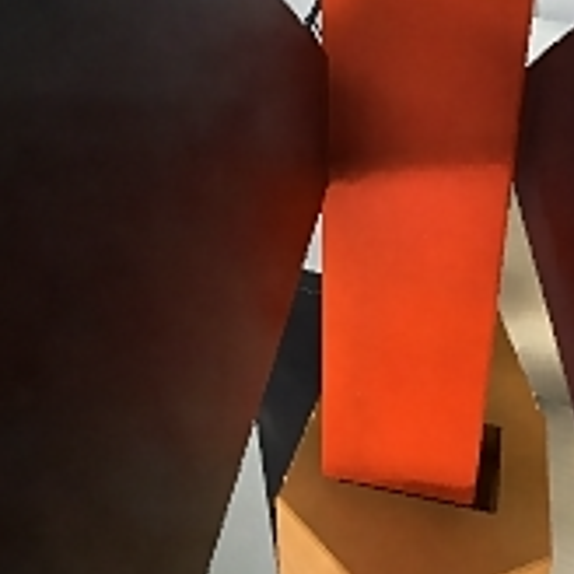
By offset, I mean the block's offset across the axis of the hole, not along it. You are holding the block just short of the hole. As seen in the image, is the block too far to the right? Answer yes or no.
No

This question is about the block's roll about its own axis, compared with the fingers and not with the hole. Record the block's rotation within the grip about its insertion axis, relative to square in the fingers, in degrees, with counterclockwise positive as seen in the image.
-10°
